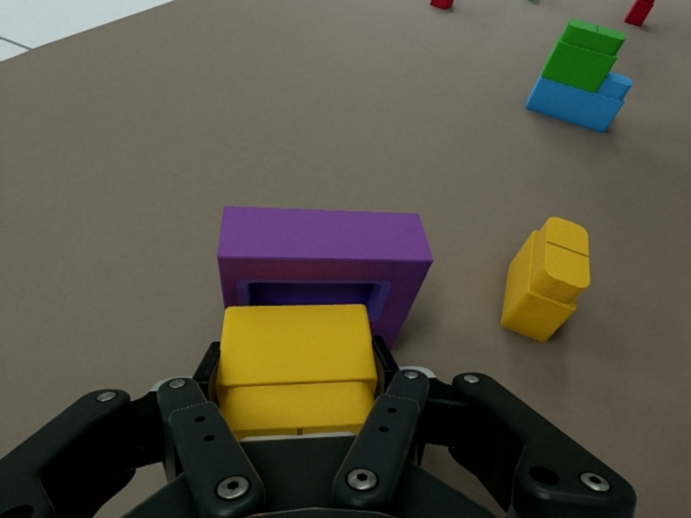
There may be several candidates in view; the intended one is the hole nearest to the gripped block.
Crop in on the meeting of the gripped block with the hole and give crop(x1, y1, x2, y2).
crop(180, 238, 460, 518)
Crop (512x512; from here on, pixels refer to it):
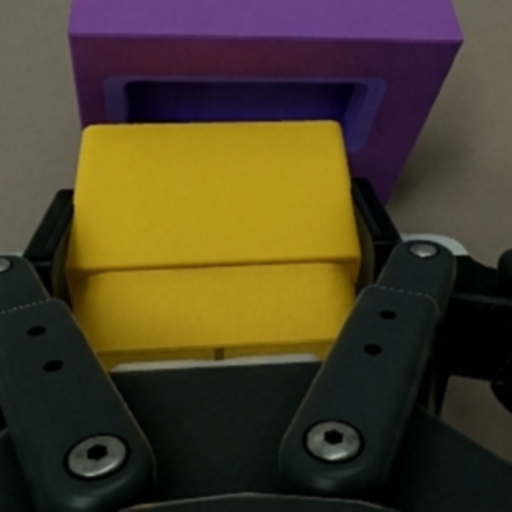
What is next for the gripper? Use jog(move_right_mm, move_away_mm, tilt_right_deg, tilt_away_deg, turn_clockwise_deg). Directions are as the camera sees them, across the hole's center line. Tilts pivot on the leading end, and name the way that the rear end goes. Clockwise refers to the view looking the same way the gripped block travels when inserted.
jog(8.4, 1.9, 0, 9, 2)
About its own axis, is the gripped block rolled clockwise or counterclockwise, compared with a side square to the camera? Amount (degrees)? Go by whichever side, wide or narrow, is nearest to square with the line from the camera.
clockwise, 1 degree
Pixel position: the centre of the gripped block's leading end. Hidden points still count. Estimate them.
[214, 163]
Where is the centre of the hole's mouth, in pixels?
[244, 117]
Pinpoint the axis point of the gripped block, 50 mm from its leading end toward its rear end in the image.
[218, 353]
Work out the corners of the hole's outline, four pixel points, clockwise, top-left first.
[122, 80], [370, 83], [348, 148], [126, 150]
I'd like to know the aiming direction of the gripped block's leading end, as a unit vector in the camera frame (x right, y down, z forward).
[-0.10, -0.65, 0.76]
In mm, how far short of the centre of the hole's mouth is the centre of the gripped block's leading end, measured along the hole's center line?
14.8 mm
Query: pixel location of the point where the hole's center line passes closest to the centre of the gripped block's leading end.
[247, 165]
